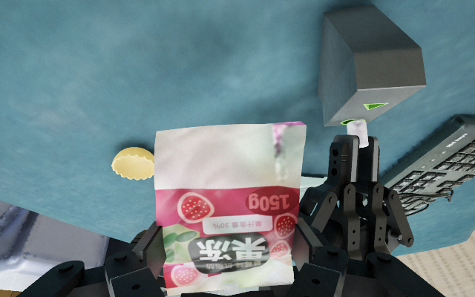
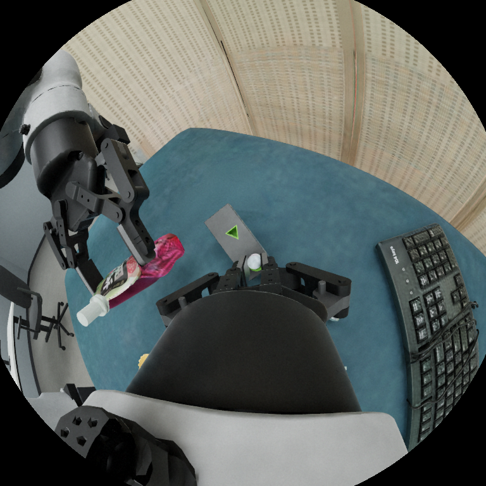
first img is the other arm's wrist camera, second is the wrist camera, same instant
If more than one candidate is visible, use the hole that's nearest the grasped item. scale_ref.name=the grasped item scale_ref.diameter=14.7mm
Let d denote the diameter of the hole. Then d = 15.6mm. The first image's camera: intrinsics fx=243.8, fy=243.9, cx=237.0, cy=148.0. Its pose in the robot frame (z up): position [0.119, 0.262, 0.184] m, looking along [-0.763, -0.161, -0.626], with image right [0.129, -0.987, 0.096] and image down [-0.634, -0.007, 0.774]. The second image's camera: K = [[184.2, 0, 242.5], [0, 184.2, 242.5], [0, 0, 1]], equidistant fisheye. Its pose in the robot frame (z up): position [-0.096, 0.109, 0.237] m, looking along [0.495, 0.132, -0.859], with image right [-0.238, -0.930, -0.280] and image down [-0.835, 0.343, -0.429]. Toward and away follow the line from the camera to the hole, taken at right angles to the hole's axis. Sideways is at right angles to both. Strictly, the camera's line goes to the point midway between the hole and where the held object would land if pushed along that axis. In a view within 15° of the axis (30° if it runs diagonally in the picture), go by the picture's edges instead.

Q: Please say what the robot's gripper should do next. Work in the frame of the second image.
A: Move the grasped item 1 mm right and 4 mm down in the image. Then guide it straight in.
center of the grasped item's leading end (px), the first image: [356, 122]
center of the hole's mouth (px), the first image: [352, 121]
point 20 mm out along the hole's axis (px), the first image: [354, 144]
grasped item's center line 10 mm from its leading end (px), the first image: [357, 133]
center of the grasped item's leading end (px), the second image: [255, 259]
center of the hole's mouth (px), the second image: [256, 262]
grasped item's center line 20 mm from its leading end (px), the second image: [254, 262]
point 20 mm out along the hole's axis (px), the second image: [255, 265]
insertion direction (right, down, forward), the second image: [0.12, -0.05, 0.99]
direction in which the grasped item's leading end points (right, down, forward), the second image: [0.13, -0.03, 0.99]
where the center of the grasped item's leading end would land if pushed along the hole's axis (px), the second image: [255, 259]
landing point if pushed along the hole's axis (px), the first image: [355, 120]
